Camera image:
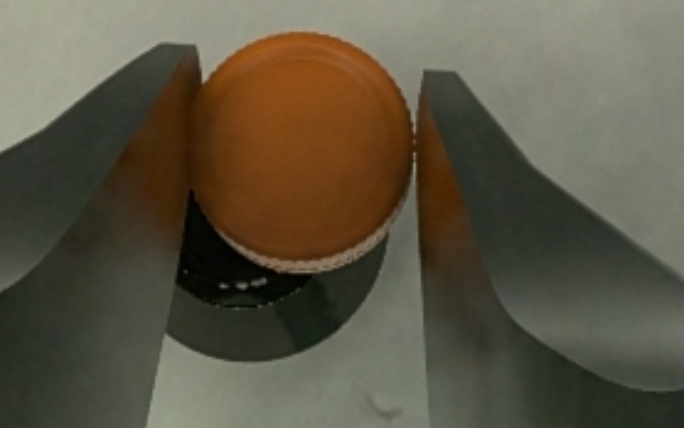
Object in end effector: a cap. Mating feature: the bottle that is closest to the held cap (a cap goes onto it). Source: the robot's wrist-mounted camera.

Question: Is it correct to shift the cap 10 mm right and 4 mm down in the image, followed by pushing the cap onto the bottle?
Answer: No. That move goes the wrong way. Move the cap 10 mm left and 4 mm down in the image. Then slide it straight on.
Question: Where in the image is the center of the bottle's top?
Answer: (233,193)
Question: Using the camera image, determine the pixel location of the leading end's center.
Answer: (303,160)
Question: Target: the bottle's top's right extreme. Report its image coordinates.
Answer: (322,193)
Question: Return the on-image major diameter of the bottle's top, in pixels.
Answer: 181
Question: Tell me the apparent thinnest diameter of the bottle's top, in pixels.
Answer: 174
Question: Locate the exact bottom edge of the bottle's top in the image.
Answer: (231,285)
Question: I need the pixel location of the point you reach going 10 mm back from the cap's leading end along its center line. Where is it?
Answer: (301,149)
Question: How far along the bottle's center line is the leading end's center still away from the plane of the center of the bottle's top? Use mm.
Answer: Can't tell exactly when looking along the axis: about 0 to 6 mm. A look from the side would help.
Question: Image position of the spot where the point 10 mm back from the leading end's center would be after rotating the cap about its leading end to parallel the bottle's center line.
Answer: (301,149)
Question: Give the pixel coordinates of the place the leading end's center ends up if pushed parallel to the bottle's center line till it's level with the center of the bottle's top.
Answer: (304,163)
